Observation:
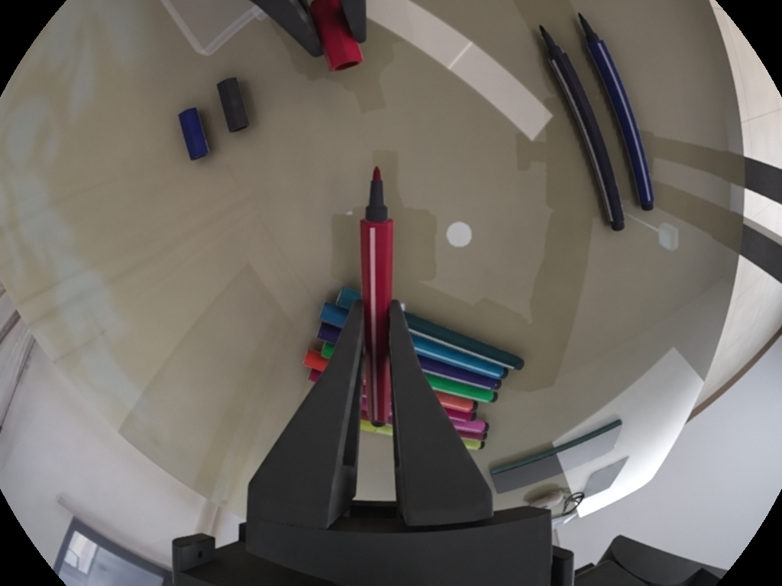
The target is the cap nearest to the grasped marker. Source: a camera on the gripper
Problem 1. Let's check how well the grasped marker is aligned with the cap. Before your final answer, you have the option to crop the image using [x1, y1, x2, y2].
[160, 20, 450, 310]
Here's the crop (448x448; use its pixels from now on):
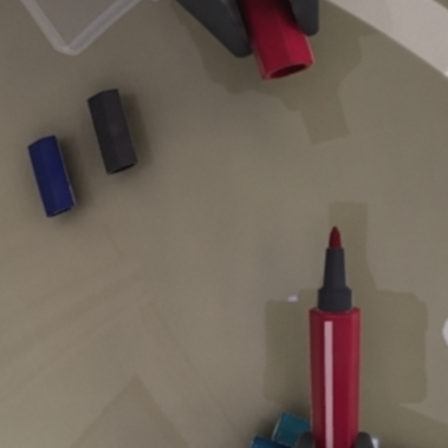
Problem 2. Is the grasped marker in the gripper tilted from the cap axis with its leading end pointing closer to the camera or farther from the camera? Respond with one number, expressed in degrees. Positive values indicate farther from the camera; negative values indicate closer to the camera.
2
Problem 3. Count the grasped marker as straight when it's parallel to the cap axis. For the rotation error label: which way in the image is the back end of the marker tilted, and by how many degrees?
Left, 17°
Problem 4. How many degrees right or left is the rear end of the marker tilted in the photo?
17° left.
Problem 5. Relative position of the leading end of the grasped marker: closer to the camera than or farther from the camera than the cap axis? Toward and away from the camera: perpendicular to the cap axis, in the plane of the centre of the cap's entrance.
closer
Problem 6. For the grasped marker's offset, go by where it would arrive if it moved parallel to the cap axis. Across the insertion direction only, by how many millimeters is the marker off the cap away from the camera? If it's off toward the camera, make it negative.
-7 mm
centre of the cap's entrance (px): [287, 71]
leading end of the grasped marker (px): [335, 225]
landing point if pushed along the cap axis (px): [284, 64]
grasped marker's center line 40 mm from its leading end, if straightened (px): [384, 394]
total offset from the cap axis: 7 mm
